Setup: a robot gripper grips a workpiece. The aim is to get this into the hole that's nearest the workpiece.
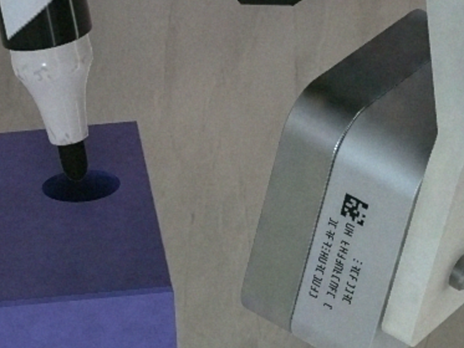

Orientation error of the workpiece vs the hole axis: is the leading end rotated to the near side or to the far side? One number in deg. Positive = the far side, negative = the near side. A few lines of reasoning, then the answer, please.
Leading end at (78, 181)
20 mm back along its center line: (54, 69)
If it were straight, that would be at (70, 70)
The difference has a component of 3.4 px to the far side
At about 2.26 px/mm, that's 3.4 / 2.26 = 1.5 mm
Its tail end leans asin(1.5 / 20) = 4° that way, so its leading end points to the near side
So: -4
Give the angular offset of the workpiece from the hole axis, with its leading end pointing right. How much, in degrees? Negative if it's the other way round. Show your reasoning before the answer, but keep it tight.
Leading end at (78, 181)
20 mm back along its center line: (54, 69)
If it were straight, that would be at (70, 70)
The difference has a component of 15.3 px left
At about 6.06 px/mm, that's 15.3 / 6.06 = 2.5 mm
Its tail end leans asin(2.5 / 20) = 7° that way, so its leading end points right
So: 7
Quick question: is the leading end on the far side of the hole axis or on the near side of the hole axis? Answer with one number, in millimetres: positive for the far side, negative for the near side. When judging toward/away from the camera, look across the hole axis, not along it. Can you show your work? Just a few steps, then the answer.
Leading end at (78, 181), hole at (80, 185)
Gap along the axis ≈ 0.9 mm
Pushed straight in, it lands at (78, 186)
Its miss has a component of 0.3 px to the near side
Scale that way ≈ 2.44 px/mm
Offset = 0.3 / 2.44 = 0.1 mm
So: -0.1
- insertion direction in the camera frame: [0.07, 0.91, 0.41]
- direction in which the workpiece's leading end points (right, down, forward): [0.20, 0.92, 0.34]
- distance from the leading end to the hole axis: 0.4 mm
